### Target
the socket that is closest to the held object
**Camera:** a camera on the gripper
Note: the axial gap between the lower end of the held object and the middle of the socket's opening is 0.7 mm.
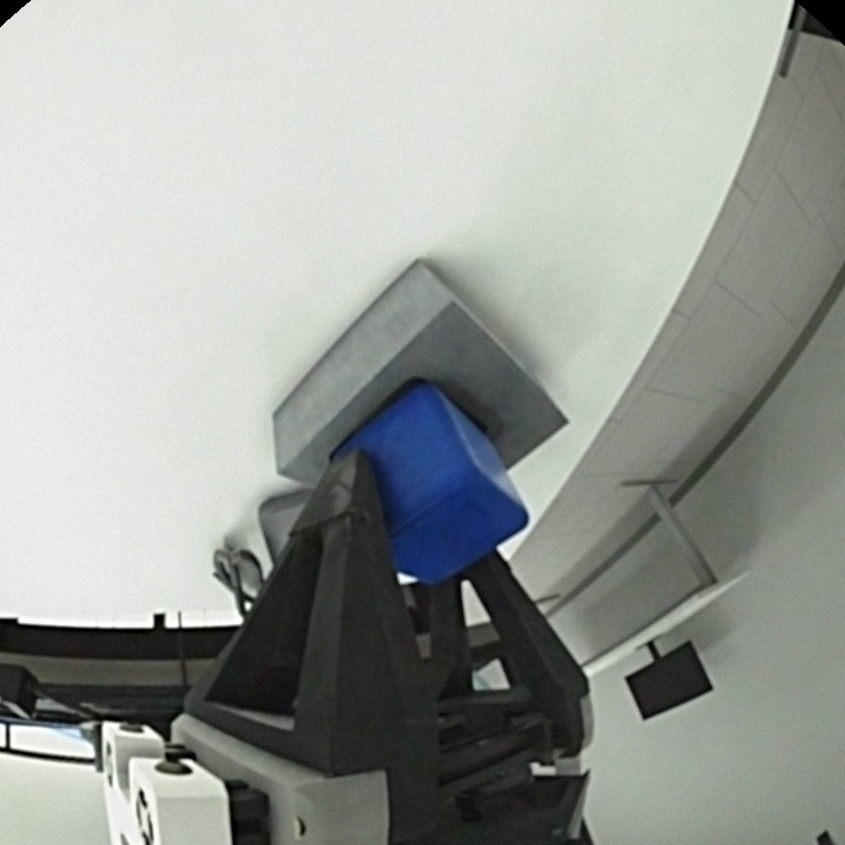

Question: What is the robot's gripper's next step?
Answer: Twist the held object 6 degrees counterclockwise, as seen from its back end. Then guide it straight in.

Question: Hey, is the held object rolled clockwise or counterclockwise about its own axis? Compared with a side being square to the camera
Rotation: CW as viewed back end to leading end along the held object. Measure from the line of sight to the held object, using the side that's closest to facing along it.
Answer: Counterclockwise

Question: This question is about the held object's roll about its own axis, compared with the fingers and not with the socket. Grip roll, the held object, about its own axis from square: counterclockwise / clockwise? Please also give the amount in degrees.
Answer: Clockwise, 6 degrees
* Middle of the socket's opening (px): [411, 443]
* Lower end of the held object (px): [411, 444]
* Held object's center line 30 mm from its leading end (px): [440, 517]
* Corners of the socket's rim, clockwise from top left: [323, 460], [414, 371], [492, 429], [409, 496]
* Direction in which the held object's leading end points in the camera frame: [-0.27, -0.73, 0.63]
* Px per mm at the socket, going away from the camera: 2.0
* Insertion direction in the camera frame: [-0.28, -0.74, 0.61]
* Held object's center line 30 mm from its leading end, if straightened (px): [440, 518]
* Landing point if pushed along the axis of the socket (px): [411, 443]
